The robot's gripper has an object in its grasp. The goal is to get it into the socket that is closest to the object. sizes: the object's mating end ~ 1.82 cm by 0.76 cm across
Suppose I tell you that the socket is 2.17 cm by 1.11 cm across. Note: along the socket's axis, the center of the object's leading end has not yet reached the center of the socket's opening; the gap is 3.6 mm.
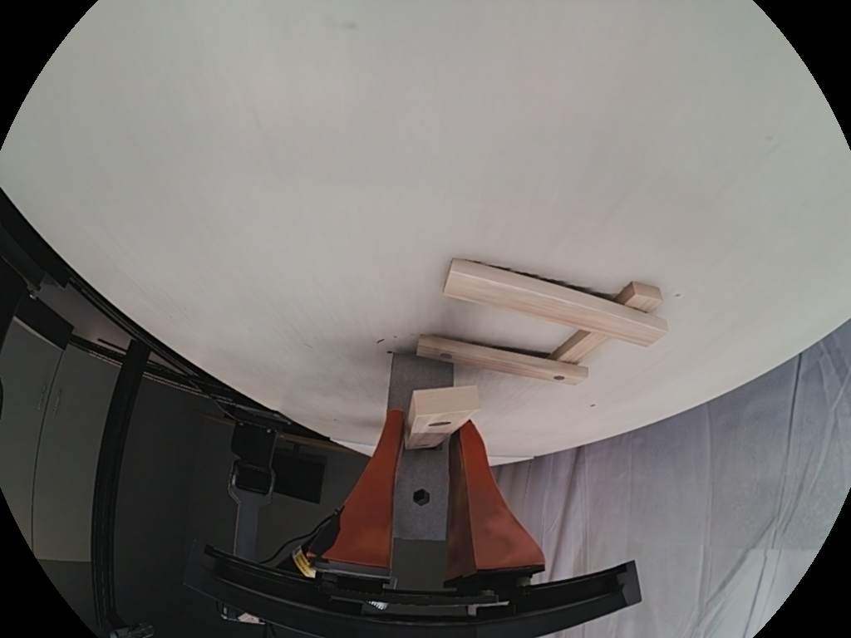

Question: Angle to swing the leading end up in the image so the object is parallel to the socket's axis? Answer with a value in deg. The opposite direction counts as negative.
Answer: 1

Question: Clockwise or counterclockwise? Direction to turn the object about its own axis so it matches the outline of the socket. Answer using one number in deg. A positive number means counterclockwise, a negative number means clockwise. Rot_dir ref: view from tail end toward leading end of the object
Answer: -10

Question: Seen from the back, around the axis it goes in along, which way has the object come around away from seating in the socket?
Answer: Counterclockwise

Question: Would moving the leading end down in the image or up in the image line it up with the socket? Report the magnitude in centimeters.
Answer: Up, 0.13 cm

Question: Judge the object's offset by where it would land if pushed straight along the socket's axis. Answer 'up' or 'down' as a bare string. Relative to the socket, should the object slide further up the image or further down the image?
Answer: up

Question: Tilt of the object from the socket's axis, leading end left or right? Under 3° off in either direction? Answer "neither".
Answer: neither

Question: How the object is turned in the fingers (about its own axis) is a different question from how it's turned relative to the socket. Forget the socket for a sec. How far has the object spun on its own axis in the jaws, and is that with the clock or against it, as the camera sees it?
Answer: 10 degrees against the clock

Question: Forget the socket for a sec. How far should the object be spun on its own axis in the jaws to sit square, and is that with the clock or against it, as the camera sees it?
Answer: 10 degrees with the clock
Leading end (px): [419, 442]
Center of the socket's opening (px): [425, 440]
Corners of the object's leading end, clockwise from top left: [404, 437], [434, 434], [435, 446], [405, 449]
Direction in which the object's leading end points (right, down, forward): [-0.08, 0.47, 0.88]
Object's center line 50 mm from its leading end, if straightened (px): [428, 432]
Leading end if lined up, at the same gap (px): [426, 440]
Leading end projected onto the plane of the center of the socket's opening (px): [419, 442]
